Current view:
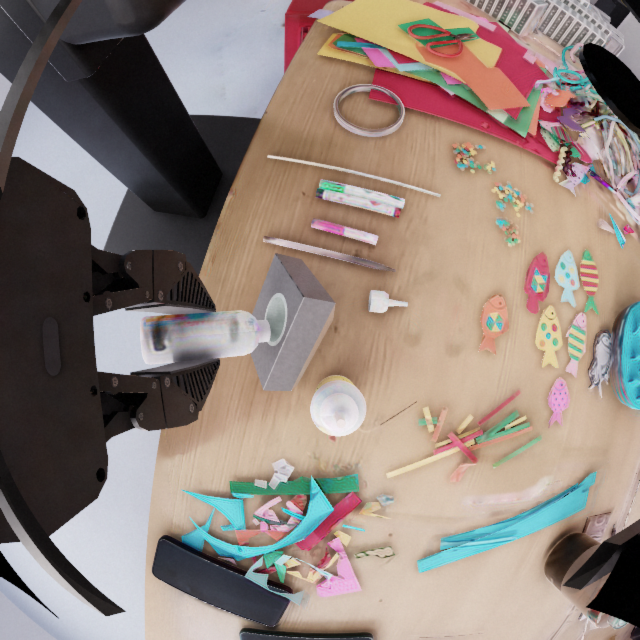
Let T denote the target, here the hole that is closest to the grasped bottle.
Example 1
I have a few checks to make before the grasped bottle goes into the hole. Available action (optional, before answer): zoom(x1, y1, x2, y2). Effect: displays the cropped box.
zoom(80, 230, 300, 450)
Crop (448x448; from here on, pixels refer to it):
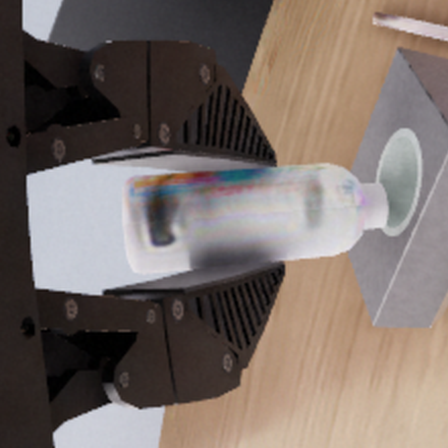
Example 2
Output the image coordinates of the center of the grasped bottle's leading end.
(380, 205)
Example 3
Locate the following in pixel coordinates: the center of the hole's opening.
(396, 181)
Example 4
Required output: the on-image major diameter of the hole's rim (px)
92 px
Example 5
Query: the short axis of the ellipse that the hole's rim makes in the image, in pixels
38 px
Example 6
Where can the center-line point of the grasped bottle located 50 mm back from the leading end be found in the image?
(236, 217)
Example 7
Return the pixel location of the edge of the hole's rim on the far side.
(378, 180)
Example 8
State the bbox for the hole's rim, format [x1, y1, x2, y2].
[378, 136, 417, 227]
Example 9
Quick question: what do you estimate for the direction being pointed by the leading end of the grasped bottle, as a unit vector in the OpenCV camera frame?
[0.88, -0.07, 0.47]
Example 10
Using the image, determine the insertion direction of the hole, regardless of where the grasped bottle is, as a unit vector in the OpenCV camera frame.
[0.83, 0.12, 0.54]
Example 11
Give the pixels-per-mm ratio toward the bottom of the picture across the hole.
2.8
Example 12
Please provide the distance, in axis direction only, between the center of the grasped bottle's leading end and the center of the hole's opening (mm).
6 mm
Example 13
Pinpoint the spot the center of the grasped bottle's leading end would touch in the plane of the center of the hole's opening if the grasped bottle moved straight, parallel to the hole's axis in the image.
(395, 206)
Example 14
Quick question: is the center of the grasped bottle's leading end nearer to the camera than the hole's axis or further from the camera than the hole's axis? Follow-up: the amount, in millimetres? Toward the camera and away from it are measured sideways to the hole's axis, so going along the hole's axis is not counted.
Nearer, 2 mm
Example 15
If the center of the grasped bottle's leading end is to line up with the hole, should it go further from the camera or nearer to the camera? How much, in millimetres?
Further, 2 mm
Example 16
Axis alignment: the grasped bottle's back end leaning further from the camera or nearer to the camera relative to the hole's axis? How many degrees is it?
Further, 4°
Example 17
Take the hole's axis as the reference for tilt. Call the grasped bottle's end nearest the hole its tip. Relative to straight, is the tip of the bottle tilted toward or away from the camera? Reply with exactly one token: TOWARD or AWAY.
TOWARD
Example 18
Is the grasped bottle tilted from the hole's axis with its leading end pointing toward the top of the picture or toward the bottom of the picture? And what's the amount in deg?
Up, 11°
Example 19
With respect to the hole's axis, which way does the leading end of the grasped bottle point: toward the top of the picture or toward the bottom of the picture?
Up
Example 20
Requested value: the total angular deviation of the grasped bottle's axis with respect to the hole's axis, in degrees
12°
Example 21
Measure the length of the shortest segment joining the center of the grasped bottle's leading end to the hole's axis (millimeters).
9 mm
